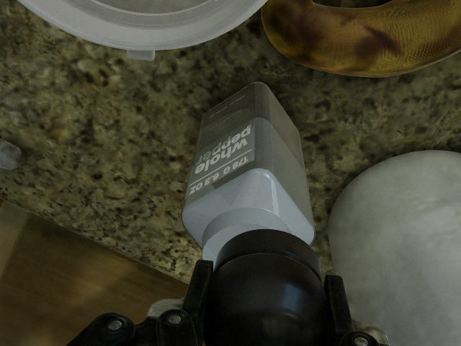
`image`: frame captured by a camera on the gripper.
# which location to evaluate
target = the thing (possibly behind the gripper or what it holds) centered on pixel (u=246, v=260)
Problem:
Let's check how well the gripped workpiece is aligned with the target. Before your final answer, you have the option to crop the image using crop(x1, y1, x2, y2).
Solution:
crop(150, 106, 390, 346)
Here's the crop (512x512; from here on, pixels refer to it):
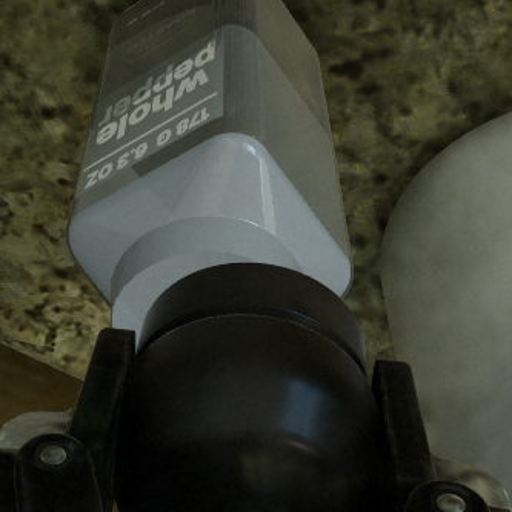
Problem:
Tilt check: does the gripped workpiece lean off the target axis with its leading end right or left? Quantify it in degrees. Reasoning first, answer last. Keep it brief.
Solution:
Leading end at (251, 349)
30 mm back along its center line: (245, 464)
If it were straight, that would be at (255, 465)
The difference has a component of 9.9 px left
At about 5.45 px/mm, that's 9.9 / 5.45 = 1.8 mm
Its back end leans asin(1.8 / 30) = 3° that way, so its leading end points right
Answer: 3° right
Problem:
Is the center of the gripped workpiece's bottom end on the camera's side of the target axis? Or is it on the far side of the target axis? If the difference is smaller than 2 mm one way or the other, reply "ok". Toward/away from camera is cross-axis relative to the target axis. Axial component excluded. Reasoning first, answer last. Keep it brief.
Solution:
Leading end at (251, 349), target at (207, 329)
Gap along the axis ≈ 4.4 mm
Pushed straight on, it lands at (250, 334)
Its miss has a component of 5.3 px away from the camera
Scale that way ≈ 3.48 px/mm
Offset = 5.3 / 3.48 = 1.5 mm
Answer: ok
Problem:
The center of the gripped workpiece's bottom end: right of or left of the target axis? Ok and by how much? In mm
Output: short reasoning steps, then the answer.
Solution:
Leading end at (251, 349), target at (207, 329)
Gap along the axis ≈ 4.4 mm
Pushed straight on, it lands at (250, 334)
Its miss has a component of 43.5 px right
Scale that way ≈ 4.69 px/mm
Offset = 43.5 / 4.69 = 9.3 mm
Answer: 9.3 mm right
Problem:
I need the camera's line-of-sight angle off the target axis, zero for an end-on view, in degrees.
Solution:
43
